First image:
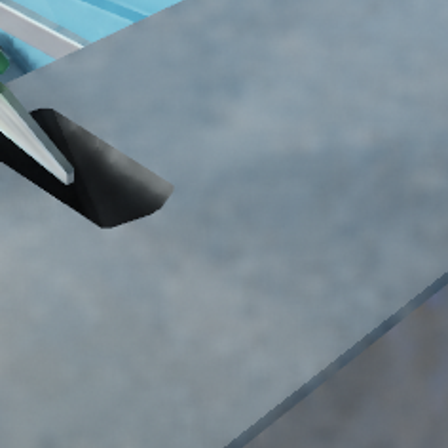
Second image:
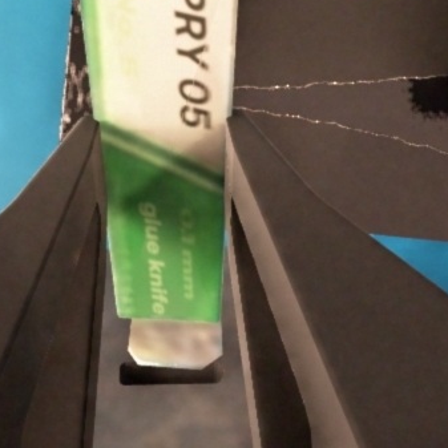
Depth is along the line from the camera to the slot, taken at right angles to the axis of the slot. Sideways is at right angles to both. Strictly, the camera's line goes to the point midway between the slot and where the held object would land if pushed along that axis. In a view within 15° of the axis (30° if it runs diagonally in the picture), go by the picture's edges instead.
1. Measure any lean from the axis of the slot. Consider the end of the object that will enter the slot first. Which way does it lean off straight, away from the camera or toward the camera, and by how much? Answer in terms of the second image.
Away from the camera, 9°
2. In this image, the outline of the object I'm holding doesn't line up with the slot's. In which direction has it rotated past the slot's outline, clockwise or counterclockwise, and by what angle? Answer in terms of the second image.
Clockwise, 3°.
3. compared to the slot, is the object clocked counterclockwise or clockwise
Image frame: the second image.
clockwise
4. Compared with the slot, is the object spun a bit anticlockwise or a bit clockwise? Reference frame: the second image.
clockwise
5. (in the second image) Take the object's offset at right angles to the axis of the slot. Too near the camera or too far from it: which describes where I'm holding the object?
Too near the camera.
